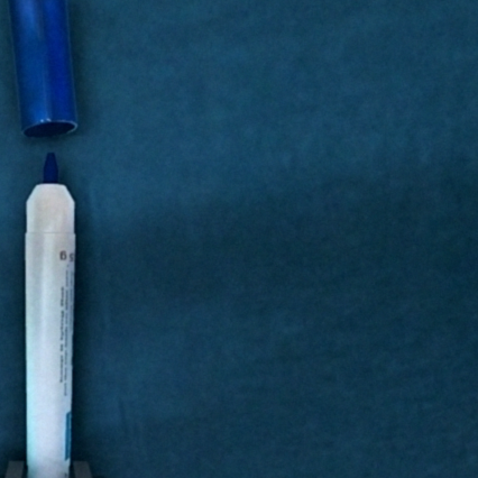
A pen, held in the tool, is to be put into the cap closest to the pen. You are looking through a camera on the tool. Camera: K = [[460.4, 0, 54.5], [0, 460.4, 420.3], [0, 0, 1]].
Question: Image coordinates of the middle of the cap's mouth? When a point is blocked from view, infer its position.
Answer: (49, 130)
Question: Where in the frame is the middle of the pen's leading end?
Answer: (50, 153)
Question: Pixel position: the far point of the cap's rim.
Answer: (50, 136)
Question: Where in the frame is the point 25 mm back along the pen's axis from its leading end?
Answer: (50, 252)
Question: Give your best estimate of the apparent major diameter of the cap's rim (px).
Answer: 52
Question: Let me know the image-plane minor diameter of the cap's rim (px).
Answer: 14
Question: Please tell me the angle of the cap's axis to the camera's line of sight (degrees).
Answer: 76.5
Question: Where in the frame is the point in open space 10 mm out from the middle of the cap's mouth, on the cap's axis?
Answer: (53, 172)
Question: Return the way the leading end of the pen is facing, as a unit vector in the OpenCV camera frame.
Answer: [0.01, -0.95, -0.32]
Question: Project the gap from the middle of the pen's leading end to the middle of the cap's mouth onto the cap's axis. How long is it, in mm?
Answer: 5.5 mm
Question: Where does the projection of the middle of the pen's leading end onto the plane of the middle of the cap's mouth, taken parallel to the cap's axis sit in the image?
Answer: (48, 129)
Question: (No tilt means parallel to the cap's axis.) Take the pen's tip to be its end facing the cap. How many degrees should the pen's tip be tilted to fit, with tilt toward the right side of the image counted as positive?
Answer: -6.8°
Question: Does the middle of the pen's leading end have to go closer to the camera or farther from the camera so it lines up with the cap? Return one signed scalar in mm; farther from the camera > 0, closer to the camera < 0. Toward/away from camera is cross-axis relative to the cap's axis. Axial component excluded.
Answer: 0.1
